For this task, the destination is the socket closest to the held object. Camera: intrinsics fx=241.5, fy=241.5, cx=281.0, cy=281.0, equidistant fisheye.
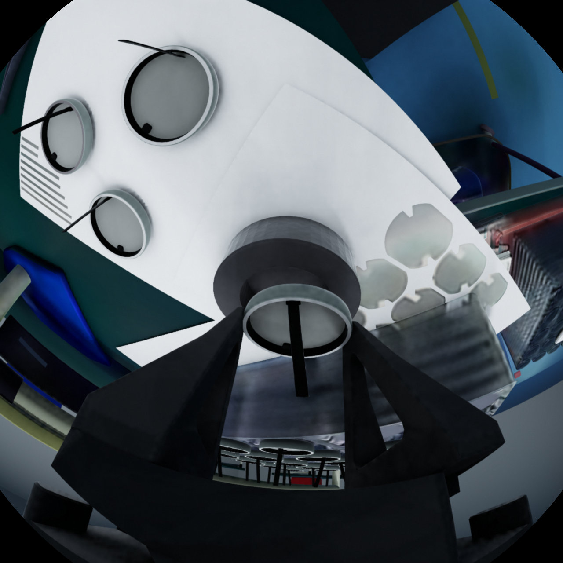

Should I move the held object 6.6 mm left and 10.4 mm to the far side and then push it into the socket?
No. Swing the held object's back end 3 deg to the near side, pivoting on its leading end. Then make that move, and guide it straight in.

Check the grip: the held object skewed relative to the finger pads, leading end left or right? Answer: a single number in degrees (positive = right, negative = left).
2
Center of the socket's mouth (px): [285, 303]
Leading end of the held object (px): [297, 316]
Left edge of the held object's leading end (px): [248, 311]
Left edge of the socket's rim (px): [239, 299]
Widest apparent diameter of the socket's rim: 93 px
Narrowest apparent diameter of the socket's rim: 64 px
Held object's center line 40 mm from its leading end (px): [290, 402]
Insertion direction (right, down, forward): [0.09, -0.67, 0.74]
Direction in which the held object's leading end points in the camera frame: [0.11, -0.71, 0.70]
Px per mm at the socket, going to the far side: 1.3
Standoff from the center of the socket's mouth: 17.3 mm
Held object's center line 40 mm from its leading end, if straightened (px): [291, 401]
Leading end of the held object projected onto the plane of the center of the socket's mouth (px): [299, 290]
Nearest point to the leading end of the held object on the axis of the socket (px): [282, 329]
